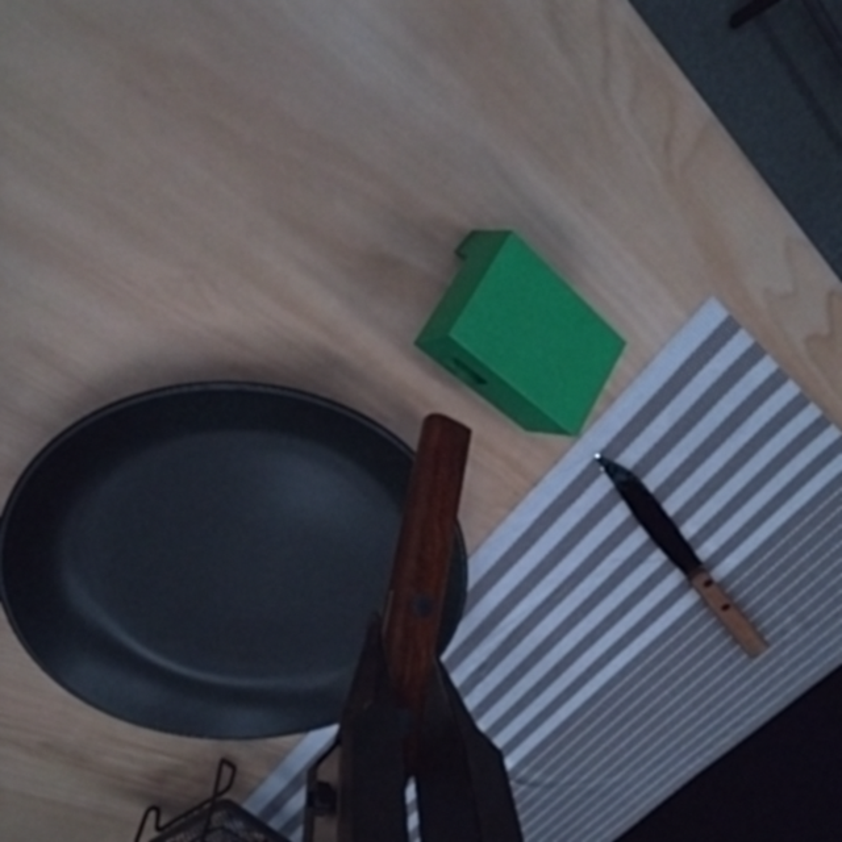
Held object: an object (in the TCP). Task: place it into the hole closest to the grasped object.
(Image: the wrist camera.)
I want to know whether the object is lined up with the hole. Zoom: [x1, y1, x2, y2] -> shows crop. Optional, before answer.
[290, 250, 680, 640]
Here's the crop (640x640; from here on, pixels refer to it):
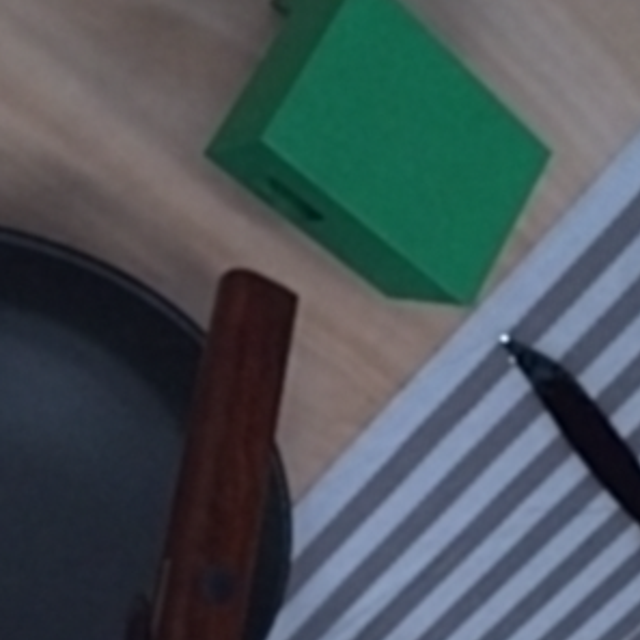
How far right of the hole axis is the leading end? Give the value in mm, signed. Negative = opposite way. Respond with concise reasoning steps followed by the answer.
Leading end at [257, 284], hole at [284, 197]
Gap along the axis ≈ 19.2 mm
Pushed straight in, it lands at [301, 209]
Its miss has a component of 20.7 px right
Scale that way ≈ 4.66 px/mm
Offset = 20.7 / 4.66 = 4.4 mm
=> 4.4
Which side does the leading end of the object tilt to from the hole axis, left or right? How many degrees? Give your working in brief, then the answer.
Leading end at [257, 284]
50 mm back along its center line: [213, 519]
If it were straight, that would be at [132, 497]
The difference has a component of 74.6 px right
At about 5.36 px/mm, that's 74.6 / 5.36 = 13.9 mm
Its tail end leans asin(13.9 / 50) = 16° that way, so its leading end points left
=> Left, 16°
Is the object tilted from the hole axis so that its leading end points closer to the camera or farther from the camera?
Farther
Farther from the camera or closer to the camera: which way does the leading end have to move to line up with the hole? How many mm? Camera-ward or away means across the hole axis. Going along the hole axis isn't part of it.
Closer, 1.1 mm
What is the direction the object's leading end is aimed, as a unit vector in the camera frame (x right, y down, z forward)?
[0.18, -0.82, 0.55]
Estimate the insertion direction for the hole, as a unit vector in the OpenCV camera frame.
[0.51, -0.84, 0.18]
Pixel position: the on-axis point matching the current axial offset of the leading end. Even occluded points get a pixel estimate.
[239, 273]
